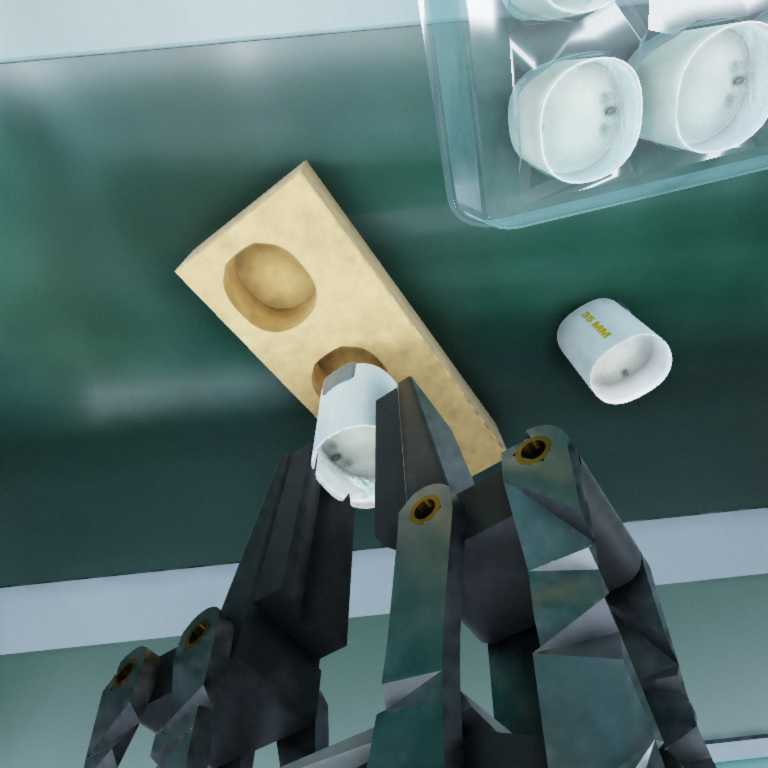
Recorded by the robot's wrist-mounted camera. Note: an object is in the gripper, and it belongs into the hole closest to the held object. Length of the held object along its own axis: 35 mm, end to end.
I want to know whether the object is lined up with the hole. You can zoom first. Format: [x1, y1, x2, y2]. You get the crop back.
[240, 230, 530, 520]
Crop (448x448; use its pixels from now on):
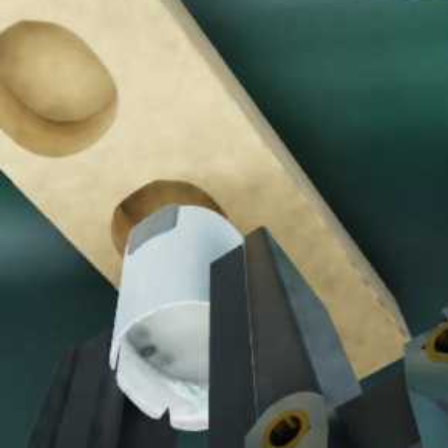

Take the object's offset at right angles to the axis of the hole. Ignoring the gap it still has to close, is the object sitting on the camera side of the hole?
Yes

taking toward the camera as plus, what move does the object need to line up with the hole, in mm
-7 mm

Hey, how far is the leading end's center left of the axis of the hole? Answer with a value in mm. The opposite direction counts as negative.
-4

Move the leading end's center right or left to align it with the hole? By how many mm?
Left, 4 mm

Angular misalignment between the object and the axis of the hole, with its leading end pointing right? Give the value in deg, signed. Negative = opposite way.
1.1
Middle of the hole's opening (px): [172, 236]
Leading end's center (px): [190, 261]
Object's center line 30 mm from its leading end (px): [191, 349]
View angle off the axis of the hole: 31.4°
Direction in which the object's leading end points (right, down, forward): [-0.05, -0.52, 0.86]
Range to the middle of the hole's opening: 19.0 cm
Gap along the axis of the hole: 22 mm
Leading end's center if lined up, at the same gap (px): [173, 287]
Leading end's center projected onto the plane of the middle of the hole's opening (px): [187, 211]
